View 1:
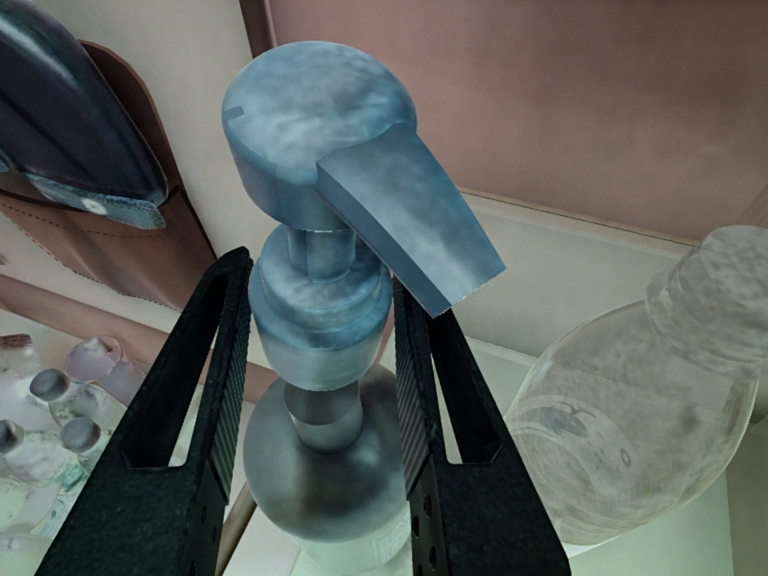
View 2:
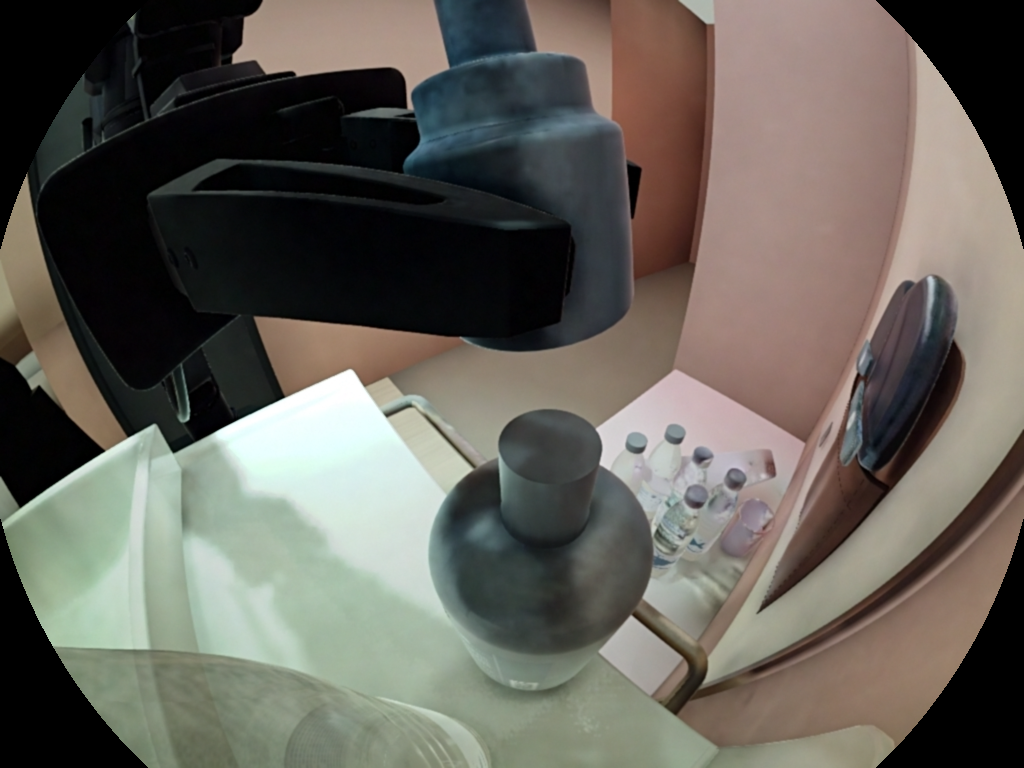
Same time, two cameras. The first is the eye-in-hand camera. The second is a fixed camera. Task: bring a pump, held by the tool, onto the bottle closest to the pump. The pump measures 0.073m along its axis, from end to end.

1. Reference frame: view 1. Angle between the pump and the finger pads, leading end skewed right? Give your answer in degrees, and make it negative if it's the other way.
0
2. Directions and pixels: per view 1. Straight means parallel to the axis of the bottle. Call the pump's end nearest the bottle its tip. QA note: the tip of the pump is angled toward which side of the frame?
Left
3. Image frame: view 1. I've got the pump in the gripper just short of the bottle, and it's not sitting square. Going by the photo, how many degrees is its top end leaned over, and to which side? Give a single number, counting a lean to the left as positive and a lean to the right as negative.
-5°
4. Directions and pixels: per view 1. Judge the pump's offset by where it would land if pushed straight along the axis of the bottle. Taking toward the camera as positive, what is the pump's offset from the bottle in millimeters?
2.8 mm
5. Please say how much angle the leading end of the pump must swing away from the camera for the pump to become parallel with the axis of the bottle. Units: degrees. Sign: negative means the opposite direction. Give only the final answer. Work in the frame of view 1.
-9
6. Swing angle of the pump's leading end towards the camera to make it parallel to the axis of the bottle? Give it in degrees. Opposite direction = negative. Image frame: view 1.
9
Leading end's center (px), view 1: (322, 335)
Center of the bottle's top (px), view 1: (321, 389)
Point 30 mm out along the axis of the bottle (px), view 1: (307, 341)
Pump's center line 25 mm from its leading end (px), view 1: (322, 285)
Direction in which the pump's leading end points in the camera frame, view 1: [-0.12, 0.50, 0.86]
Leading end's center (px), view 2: (540, 301)
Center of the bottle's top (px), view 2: (550, 442)
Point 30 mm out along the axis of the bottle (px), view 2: (558, 321)
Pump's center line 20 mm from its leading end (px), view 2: (518, 177)
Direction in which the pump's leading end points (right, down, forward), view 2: [0.18, 0.76, 0.62]
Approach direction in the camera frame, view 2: [0.02, 0.80, 0.59]
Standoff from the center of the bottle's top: 35.4 mm
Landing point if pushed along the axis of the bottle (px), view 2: (535, 454)
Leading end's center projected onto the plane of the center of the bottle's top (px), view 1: (335, 393)
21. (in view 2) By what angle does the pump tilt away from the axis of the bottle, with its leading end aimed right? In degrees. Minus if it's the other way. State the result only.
9
